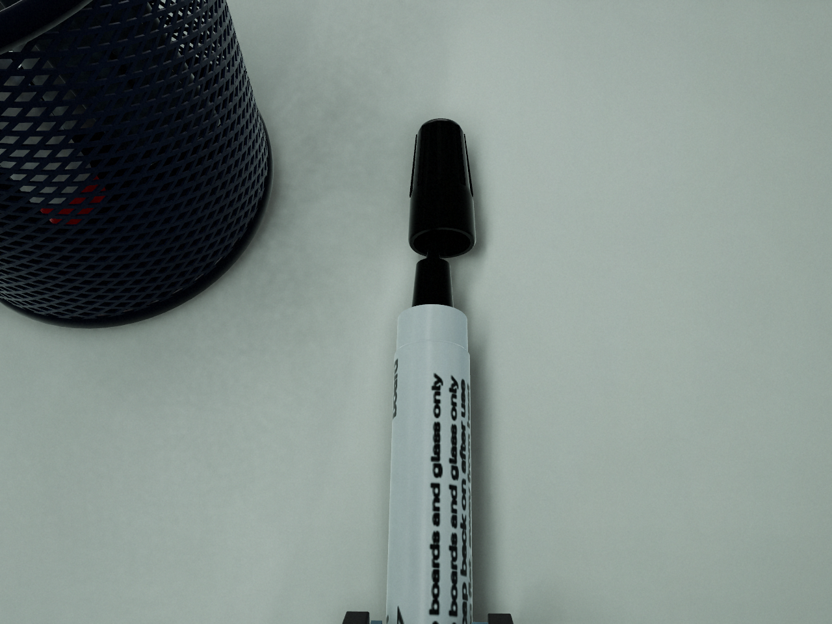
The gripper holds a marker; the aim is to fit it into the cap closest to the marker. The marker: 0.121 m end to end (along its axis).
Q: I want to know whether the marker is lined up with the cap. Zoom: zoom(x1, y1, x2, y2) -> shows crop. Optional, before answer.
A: zoom(350, 170, 520, 340)
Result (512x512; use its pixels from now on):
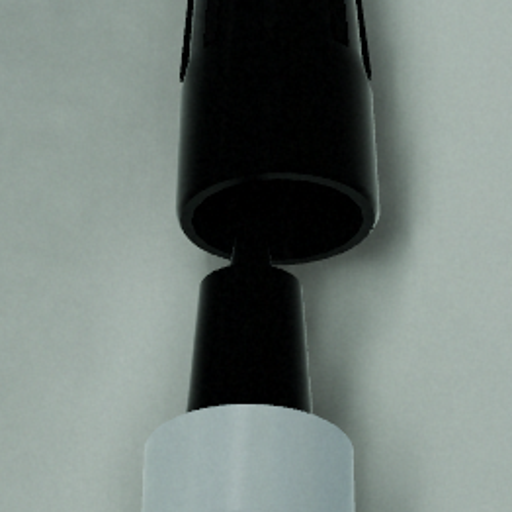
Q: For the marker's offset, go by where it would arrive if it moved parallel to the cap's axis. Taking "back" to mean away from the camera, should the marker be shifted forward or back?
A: back
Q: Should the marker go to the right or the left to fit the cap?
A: It should go to the right.
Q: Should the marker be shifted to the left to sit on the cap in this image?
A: No
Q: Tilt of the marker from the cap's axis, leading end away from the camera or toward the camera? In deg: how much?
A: Away, 4°
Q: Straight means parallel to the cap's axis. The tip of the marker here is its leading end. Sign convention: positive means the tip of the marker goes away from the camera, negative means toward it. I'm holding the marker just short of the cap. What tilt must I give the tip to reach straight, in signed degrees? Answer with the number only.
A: -4
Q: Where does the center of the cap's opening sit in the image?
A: [277, 220]
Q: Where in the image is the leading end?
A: [251, 223]
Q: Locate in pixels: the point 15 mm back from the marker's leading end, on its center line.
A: [249, 393]
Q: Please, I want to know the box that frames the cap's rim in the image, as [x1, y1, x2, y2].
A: [192, 179, 361, 259]
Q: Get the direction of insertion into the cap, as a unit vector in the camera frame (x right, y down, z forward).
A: [0.00, -0.91, 0.40]
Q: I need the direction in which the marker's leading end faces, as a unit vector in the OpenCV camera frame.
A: [0.02, -0.89, 0.46]
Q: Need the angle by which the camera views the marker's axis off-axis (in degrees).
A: 58°
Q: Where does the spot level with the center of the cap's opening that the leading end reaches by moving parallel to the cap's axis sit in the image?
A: [251, 206]
